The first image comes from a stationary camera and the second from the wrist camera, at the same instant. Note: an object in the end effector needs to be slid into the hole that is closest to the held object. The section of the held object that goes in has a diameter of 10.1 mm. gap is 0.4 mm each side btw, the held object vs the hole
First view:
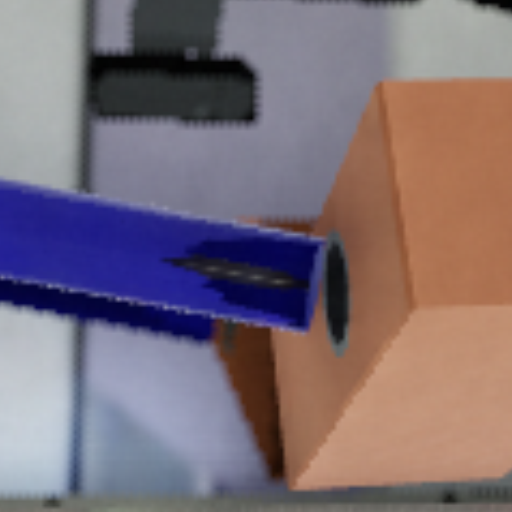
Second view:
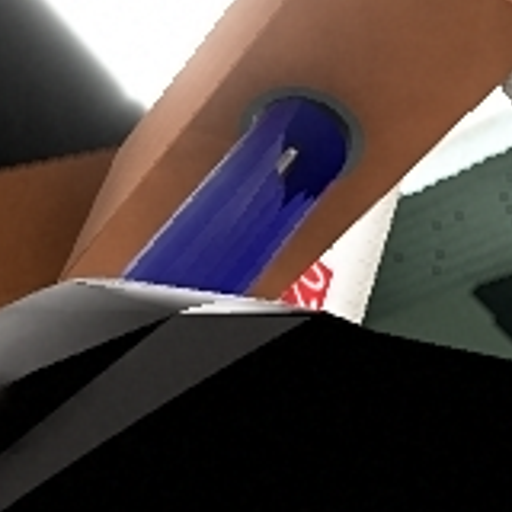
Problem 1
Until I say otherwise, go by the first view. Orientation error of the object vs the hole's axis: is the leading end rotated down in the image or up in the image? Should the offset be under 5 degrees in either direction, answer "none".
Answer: down
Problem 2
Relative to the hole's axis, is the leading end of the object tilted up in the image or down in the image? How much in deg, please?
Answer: 12.6 degrees down
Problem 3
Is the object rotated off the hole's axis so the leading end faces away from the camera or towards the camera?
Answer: towards
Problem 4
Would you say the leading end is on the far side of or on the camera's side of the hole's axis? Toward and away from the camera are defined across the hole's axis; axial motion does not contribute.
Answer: camera's side
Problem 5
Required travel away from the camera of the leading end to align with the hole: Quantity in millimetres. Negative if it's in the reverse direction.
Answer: 1
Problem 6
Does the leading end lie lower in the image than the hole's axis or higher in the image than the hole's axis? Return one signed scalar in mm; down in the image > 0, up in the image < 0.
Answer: -1
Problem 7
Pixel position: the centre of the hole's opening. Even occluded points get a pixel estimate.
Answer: (335, 293)
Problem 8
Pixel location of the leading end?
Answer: (314, 286)
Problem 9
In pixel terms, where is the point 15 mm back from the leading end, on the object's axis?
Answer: (172, 259)
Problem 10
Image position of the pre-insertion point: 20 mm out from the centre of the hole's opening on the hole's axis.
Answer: (146, 300)
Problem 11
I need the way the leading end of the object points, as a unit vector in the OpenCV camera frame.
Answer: [0.98, 0.18, 0.04]
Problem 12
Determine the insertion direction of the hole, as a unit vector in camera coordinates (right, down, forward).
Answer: [0.99, -0.03, 0.14]
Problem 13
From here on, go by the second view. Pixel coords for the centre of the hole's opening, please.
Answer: (300, 138)
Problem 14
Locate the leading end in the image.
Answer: (302, 142)
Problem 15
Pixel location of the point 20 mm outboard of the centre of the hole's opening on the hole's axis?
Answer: (259, 262)
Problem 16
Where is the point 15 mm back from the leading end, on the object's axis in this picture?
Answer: (242, 214)
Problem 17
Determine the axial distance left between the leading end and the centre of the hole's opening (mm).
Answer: 3
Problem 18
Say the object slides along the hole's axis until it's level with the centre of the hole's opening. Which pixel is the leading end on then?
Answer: (307, 127)
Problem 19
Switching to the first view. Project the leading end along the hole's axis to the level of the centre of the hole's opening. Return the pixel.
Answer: (338, 285)
